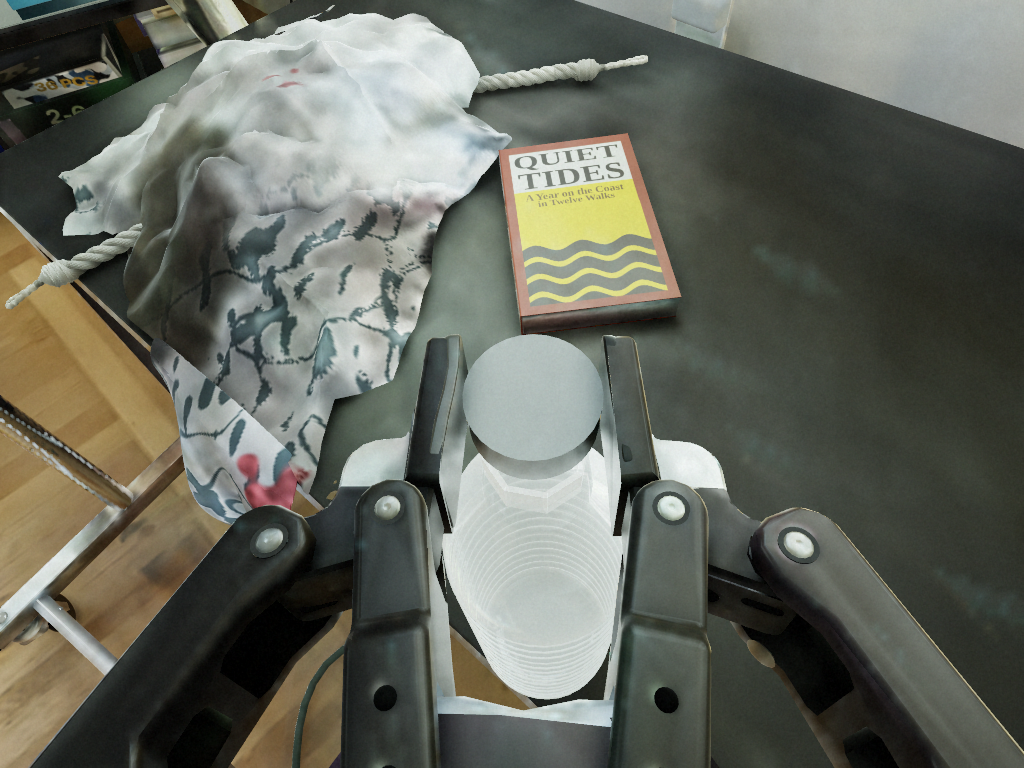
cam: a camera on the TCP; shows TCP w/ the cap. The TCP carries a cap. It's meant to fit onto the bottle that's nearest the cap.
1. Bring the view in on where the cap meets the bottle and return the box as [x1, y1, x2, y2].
[440, 280, 660, 500]
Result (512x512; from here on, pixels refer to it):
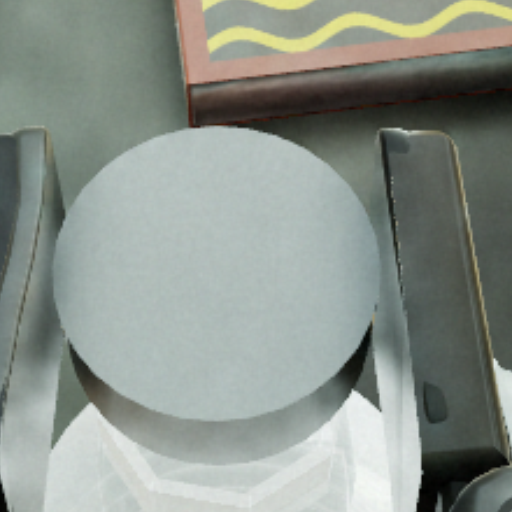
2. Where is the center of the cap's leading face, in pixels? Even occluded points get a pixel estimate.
(218, 320)
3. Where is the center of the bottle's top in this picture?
(221, 392)
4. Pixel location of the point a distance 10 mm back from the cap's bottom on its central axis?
(215, 275)
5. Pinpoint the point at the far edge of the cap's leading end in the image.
(211, 188)
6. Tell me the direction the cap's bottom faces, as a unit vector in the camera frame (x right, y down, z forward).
[0.05, 0.46, 0.89]
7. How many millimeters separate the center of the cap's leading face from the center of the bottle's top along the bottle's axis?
4 mm
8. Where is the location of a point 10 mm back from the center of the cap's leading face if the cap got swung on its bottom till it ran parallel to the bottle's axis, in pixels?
(215, 264)
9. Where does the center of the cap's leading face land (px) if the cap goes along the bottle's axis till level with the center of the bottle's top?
(219, 342)
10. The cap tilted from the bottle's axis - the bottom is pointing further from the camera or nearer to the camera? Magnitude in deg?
7° further
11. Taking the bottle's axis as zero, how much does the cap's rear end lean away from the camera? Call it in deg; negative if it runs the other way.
-7
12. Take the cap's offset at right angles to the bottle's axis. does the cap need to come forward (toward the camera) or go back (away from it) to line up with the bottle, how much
forward, 6 mm
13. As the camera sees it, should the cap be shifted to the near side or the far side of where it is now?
the near side
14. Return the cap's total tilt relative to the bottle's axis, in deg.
7
